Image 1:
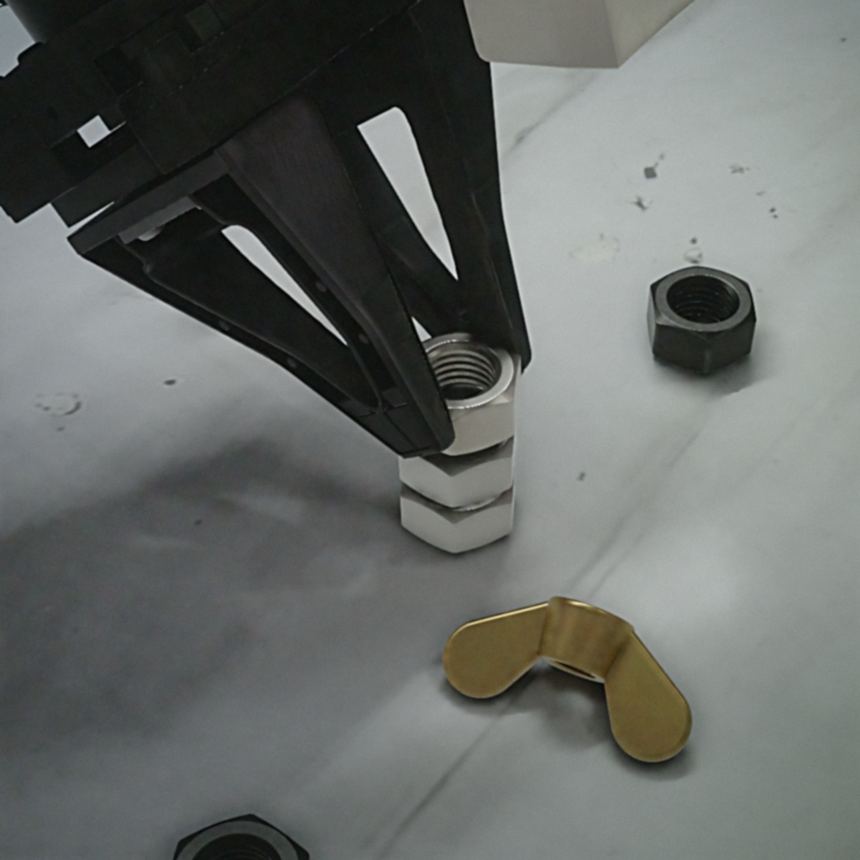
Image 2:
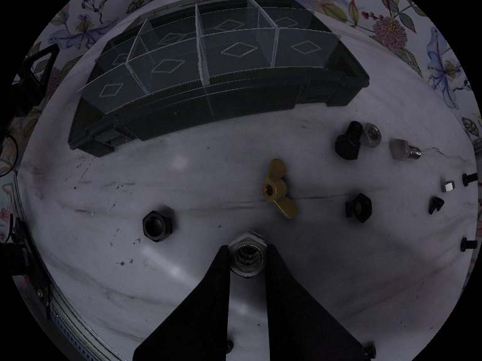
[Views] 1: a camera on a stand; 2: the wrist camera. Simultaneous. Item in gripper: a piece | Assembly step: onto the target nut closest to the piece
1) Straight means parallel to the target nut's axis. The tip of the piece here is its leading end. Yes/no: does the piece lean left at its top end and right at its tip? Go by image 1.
yes
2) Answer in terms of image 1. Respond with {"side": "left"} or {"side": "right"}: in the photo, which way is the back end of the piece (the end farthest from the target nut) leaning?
{"side": "left"}
